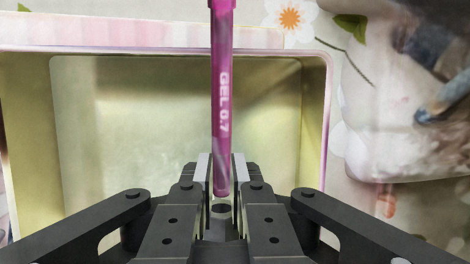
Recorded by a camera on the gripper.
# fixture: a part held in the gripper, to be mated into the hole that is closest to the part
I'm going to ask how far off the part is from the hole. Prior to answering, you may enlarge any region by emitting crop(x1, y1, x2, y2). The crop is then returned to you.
crop(180, 140, 280, 240)
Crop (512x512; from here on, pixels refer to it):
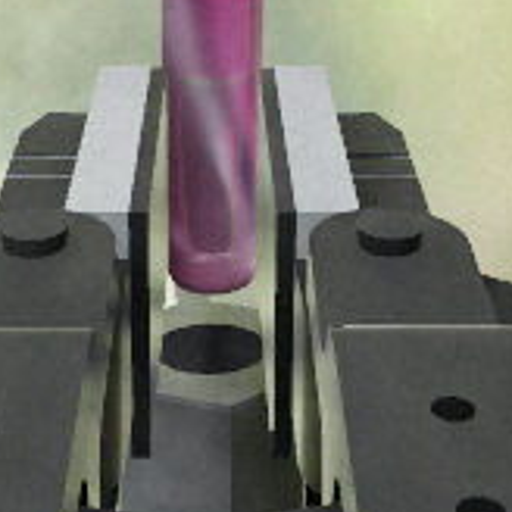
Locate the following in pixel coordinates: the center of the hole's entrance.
[210, 348]
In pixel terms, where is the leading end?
[212, 279]
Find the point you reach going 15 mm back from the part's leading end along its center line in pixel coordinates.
[212, 148]
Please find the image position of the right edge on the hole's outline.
[267, 347]
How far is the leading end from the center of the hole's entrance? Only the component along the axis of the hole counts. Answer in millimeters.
7 mm
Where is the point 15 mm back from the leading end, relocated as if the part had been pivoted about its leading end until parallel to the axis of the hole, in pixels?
[212, 141]
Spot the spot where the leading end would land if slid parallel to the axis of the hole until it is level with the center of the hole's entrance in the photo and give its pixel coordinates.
[212, 340]
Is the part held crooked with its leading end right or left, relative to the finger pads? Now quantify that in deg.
0 degrees
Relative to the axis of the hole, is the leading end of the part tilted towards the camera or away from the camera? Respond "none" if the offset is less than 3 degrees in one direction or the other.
away
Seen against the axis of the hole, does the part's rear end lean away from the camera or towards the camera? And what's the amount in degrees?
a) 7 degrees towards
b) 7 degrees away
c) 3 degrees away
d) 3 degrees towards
a
